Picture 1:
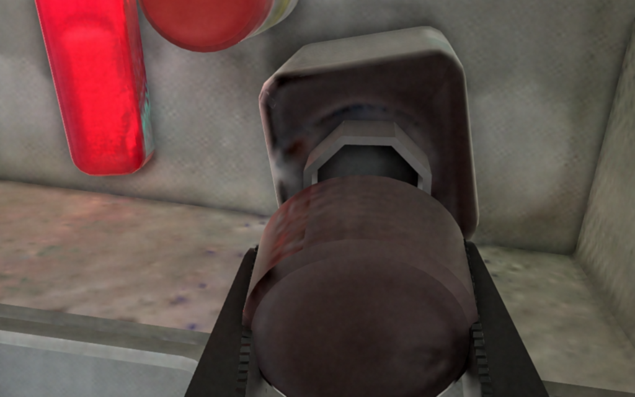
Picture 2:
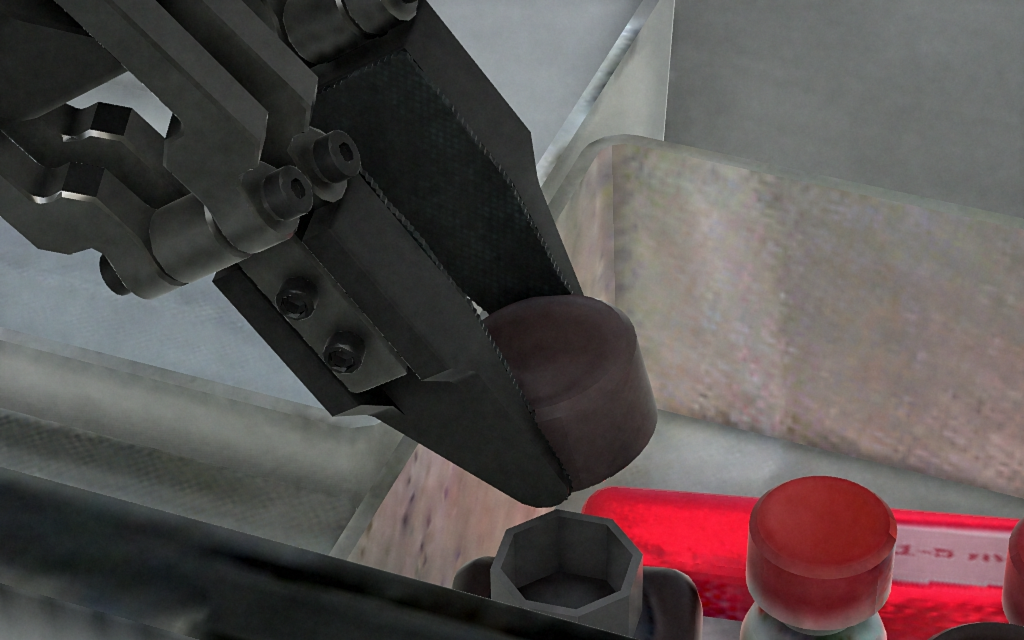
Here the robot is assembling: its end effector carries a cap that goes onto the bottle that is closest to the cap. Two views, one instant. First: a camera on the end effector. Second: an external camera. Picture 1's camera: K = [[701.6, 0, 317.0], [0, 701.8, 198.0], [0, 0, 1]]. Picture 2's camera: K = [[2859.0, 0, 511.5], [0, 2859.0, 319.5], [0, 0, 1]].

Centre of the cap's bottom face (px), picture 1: (361, 262)
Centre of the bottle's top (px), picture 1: (366, 198)
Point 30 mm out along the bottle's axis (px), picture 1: (362, 275)
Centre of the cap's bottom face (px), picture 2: (563, 433)
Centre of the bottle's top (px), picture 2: (567, 561)
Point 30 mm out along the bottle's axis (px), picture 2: (565, 409)
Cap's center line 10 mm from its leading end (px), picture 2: (546, 380)
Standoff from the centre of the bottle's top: 25 mm
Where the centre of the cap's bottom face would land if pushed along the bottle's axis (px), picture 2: (565, 560)
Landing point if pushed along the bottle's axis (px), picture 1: (365, 200)
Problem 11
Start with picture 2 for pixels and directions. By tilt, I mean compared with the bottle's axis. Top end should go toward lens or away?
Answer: toward
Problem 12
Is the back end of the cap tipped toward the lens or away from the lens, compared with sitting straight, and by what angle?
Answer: Away from the lens, 1.7°
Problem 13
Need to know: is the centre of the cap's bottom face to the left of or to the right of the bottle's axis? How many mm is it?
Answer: 0 mm
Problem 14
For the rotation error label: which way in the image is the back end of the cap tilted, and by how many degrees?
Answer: Left, 13.5°
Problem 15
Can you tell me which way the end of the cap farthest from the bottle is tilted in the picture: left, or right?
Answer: Left
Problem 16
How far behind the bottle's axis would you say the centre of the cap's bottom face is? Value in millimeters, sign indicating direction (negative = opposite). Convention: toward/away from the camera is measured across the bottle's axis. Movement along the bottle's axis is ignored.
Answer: 0
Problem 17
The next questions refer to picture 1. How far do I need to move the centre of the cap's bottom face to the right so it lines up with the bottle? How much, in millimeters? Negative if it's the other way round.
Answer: 0
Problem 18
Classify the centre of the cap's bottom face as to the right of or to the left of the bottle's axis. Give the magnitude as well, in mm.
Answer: 0 mm
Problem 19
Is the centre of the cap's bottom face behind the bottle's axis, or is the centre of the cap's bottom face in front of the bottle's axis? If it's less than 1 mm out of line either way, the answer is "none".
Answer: none
